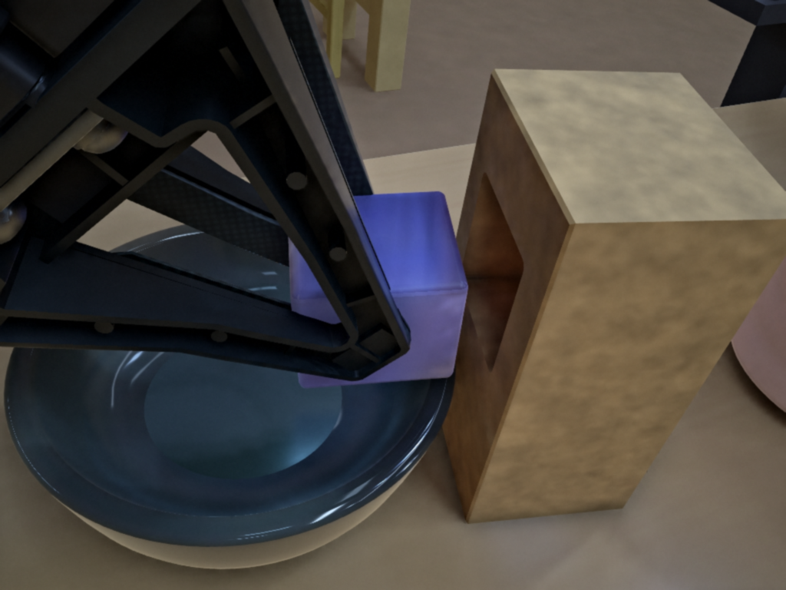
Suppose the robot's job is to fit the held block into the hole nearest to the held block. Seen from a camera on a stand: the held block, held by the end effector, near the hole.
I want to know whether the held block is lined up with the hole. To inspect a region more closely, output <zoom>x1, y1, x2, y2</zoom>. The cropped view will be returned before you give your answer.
<zoom>190, 120, 610, 540</zoom>
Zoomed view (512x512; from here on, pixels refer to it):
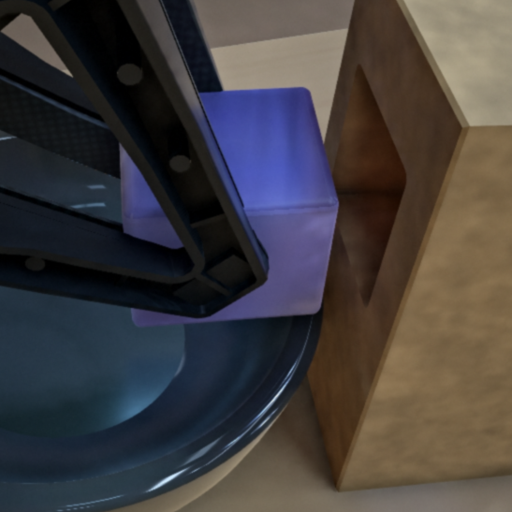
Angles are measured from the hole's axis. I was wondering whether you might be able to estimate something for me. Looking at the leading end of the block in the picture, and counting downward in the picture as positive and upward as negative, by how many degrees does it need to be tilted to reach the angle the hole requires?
+2°
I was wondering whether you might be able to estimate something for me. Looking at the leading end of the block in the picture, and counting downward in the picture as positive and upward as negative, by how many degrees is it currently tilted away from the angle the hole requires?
-2°
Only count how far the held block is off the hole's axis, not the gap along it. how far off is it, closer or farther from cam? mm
farther, 5.3 mm
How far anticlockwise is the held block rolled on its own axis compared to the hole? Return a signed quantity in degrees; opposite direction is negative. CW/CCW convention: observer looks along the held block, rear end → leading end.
-3
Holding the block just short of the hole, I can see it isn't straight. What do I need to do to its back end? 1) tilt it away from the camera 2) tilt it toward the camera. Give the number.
2
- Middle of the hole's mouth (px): [362, 186]
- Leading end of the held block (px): [316, 201]
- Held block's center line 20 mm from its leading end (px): [196, 208]
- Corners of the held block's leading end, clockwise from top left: [310, 82], [341, 203], [321, 316], [296, 199]
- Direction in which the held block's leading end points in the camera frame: [0.99, -0.06, 0.11]
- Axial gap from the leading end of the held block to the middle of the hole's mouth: 6.4 mm
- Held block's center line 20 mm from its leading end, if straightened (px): [196, 205]
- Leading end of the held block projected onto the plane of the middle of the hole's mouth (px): [352, 199]
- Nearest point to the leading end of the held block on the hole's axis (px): [324, 187]
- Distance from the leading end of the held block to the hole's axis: 5.7 mm
